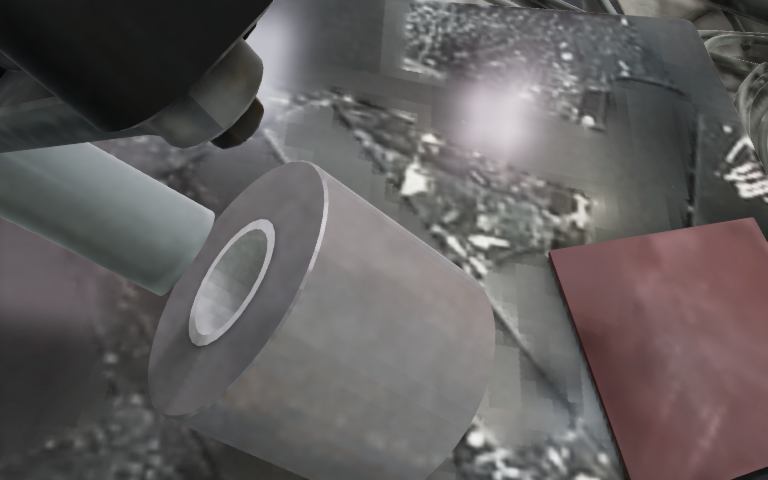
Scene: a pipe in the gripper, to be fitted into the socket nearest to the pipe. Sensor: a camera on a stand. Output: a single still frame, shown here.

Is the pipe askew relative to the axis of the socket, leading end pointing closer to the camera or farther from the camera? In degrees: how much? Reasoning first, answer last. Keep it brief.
If it were straight, the pipe would be seen about 71° from end-on
It's seen about 75° from end-on
Its tail end leans 75 - 71 = 4° farther from the camera, so its leading end points closer to the camera
Answer: closer, 4°
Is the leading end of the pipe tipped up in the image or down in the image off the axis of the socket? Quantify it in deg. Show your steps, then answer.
Leading end at (189, 254)
30 mm back along its center line: (57, 187)
If it were straight, that would be at (62, 182)
The difference has a component of 6.4 px down in the image
At about 5.06 px/mm, that's 6.4 / 5.06 = 1.3 mm
Its tail end leans asin(1.3 / 30) = 2° that way, so its leading end points up in the image
Answer: up, 2°
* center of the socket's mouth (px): (230, 280)
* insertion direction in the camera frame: [0.71, 0.49, 0.51]
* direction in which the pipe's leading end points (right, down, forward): [0.76, 0.46, 0.45]
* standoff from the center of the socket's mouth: 11.7 mm
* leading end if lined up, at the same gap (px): (187, 255)
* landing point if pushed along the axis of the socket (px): (232, 279)
